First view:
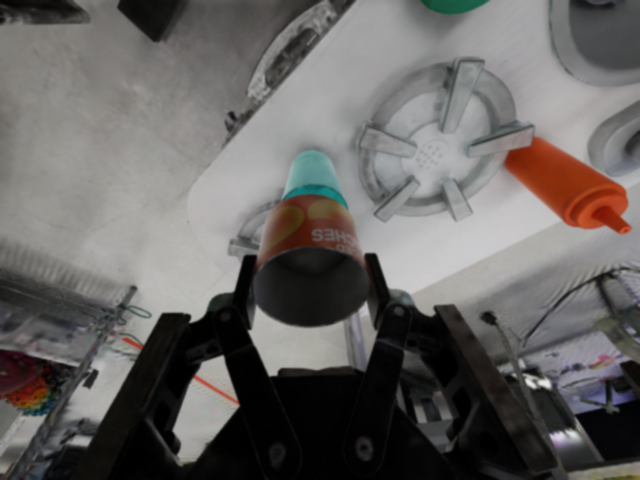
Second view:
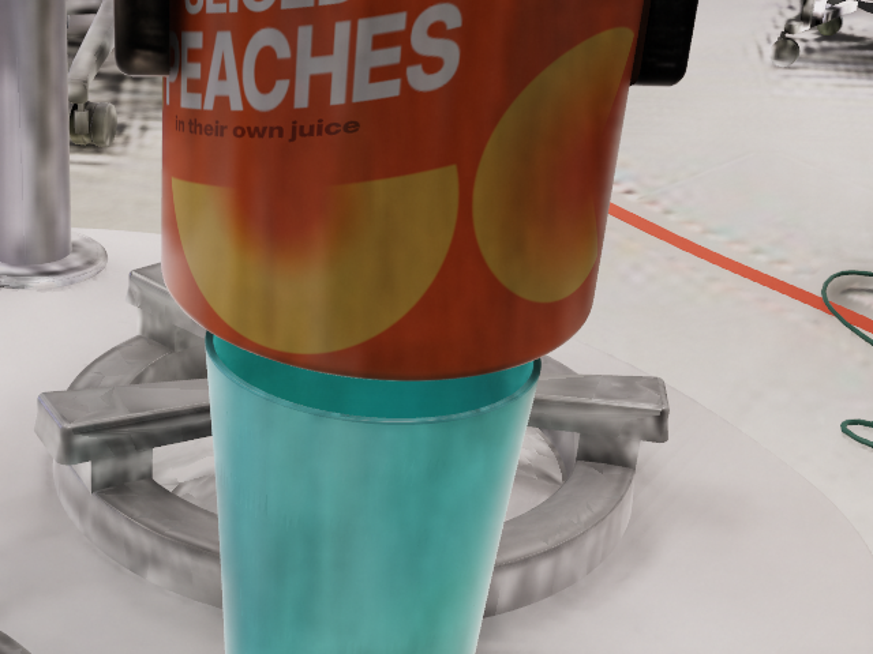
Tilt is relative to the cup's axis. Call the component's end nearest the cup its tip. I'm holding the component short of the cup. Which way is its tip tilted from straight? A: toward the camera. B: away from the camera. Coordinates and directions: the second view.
B

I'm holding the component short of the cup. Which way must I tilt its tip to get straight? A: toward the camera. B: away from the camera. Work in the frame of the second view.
A

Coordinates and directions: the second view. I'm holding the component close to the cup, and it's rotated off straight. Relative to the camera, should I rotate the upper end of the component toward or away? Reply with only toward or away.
away

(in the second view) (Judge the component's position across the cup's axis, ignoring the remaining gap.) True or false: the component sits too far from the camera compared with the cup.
True

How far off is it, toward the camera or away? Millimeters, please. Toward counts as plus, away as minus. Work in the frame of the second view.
-13.3 mm
